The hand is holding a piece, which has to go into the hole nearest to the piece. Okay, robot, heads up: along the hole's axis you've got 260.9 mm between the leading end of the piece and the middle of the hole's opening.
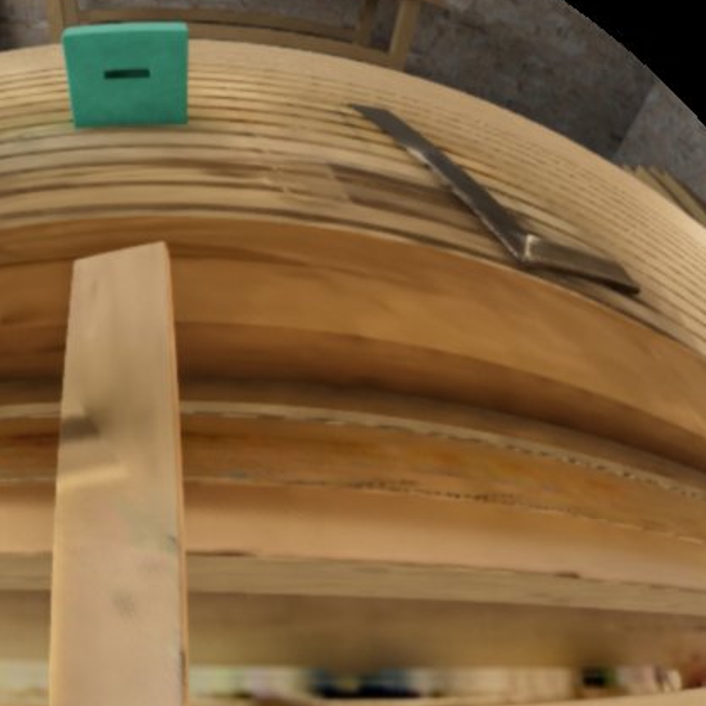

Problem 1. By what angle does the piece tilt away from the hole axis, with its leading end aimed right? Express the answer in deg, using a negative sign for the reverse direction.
-1
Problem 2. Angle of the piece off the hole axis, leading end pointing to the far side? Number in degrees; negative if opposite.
-3
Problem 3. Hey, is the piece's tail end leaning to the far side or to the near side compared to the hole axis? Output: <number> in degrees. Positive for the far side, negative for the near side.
3
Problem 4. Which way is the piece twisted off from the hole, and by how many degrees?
Counterclockwise, 14°
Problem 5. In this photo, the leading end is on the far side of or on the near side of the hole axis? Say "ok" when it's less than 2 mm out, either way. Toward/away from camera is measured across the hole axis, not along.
near side
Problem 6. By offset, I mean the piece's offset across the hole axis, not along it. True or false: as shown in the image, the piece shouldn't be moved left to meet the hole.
False
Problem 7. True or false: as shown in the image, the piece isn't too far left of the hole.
True
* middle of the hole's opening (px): [126, 73]
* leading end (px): [121, 255]
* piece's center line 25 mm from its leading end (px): [120, 305]
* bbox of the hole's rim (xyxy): [103, 69, 150, 79]
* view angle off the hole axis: 16°
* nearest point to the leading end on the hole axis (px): [114, 277]
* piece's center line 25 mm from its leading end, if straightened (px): [119, 302]
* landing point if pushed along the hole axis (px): [130, 62]
